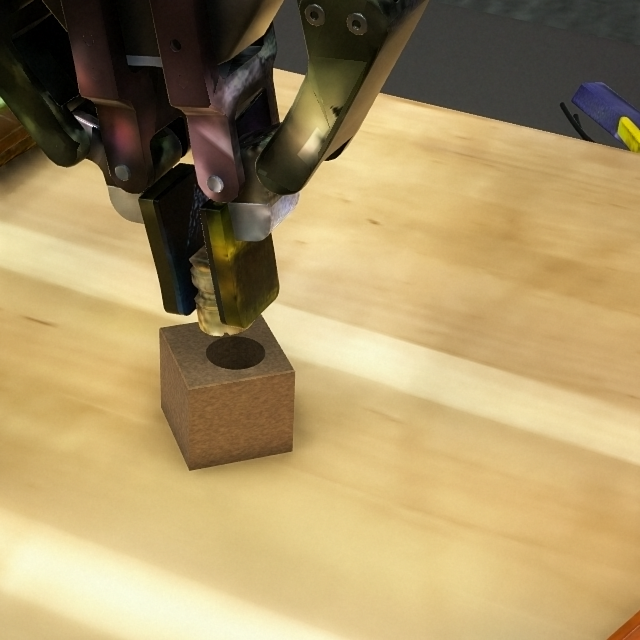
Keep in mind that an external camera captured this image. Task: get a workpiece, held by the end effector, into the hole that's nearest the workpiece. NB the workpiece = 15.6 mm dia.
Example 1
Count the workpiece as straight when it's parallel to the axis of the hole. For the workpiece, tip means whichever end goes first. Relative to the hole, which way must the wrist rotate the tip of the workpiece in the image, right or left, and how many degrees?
Left, 9 degrees
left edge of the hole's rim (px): (205, 352)
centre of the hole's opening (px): (235, 352)

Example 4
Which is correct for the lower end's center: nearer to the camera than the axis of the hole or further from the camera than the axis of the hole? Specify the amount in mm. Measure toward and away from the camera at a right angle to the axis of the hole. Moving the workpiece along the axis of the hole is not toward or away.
nearer, 4.5 mm
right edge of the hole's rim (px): (265, 352)
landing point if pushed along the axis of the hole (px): (227, 361)
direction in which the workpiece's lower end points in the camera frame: [0.12, 0.86, 0.50]
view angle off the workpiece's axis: 60°

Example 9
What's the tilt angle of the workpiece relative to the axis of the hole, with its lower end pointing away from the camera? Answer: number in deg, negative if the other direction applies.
-3

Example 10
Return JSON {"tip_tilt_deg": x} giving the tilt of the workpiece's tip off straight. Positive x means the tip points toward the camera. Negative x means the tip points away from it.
{"tip_tilt_deg": 3}
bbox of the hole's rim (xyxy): [206, 336, 265, 369]
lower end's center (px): (227, 324)

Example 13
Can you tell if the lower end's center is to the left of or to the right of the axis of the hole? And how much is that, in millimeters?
left, 2.3 mm

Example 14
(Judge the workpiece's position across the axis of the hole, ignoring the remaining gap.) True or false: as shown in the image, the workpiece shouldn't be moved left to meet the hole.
True
